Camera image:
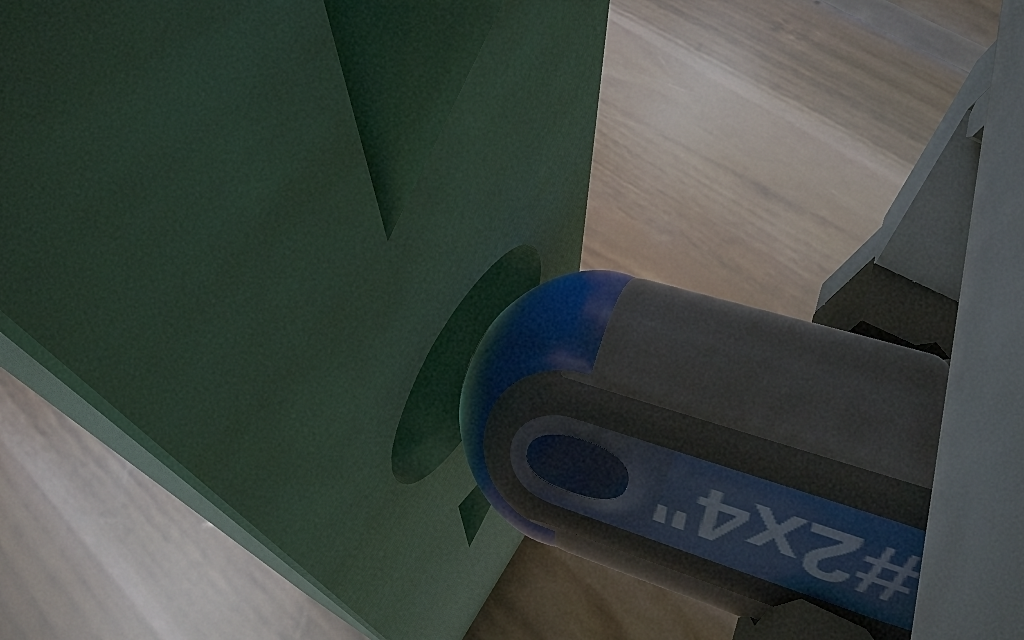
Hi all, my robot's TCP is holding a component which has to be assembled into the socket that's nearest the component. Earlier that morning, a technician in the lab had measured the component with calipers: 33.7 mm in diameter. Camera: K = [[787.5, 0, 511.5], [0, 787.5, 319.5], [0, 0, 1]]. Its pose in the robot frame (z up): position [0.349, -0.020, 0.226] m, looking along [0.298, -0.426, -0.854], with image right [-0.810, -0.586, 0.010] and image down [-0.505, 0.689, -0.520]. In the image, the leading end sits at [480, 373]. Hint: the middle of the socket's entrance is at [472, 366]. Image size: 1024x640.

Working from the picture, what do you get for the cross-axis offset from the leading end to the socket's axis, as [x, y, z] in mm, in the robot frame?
[0.1, -0.7, -0.7]
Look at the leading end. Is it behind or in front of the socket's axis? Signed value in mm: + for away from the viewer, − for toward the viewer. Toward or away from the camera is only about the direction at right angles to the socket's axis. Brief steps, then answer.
Leading end at [480, 373], socket at [472, 366]
Gap along the axis ≈ 1.6 mm
Pushed straight in, it lands at [469, 367]
Its miss has a component of 2.1 px toward the viewer
Scale that way ≈ 2.19 px/mm
Offset = 2.1 / 2.19 = 1.0 mm
So: -1.0
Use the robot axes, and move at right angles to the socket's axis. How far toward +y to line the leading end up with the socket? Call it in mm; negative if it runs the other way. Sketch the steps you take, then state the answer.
Move toward the bottom of the picture ≈ -0.4 mm, along [-0.07, 0.92, -0.39]
Move away from the viewer ≈ 1.0 mm, along [0.03, -0.39, -0.92]
y: -0.4 × 0.92 + 1.0 × -0.39 = -0.8 mm
So: -0.8
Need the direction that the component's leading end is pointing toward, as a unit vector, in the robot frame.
[0.97, 0.23, -0.13]
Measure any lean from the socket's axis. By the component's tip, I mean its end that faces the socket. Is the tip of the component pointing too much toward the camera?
No
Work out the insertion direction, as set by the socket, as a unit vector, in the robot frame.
[1.00, 0.07, 0.00]
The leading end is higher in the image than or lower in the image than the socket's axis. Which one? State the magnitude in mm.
0.4 mm lower
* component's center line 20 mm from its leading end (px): [631, 421]
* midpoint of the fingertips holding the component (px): [818, 525]
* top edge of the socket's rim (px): [538, 249]
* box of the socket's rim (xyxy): [391, 244, 540, 484]
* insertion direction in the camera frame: [-0.85, -0.45, 0.27]
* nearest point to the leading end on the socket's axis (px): [483, 372]
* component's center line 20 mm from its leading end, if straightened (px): [619, 451]
